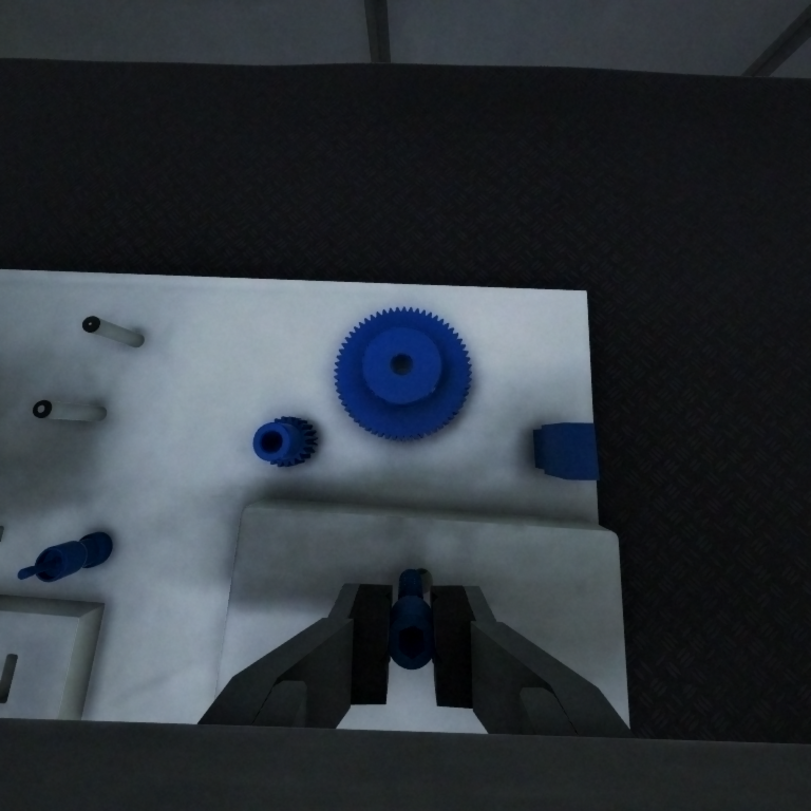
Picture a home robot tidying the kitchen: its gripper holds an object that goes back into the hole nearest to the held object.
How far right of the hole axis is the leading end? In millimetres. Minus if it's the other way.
-4
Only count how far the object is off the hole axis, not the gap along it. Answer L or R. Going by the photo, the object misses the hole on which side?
L
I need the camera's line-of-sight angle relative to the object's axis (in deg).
27.3
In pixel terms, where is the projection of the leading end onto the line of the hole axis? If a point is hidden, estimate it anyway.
(422, 591)
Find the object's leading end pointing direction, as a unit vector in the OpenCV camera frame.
[0.01, 0.15, 0.99]
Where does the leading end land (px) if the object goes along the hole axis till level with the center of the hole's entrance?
(410, 571)
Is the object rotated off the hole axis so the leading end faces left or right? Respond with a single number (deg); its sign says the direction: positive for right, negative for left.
-0.9
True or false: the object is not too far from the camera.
True
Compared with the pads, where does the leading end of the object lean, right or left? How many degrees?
0.6° left
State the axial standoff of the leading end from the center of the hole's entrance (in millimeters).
6
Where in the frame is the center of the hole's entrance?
(421, 581)
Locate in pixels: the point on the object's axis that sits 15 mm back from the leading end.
(410, 607)
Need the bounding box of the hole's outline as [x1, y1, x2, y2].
[409, 568, 432, 593]
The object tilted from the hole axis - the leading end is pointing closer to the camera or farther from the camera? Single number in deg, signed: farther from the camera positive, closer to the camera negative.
+0.5
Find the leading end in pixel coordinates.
(410, 580)
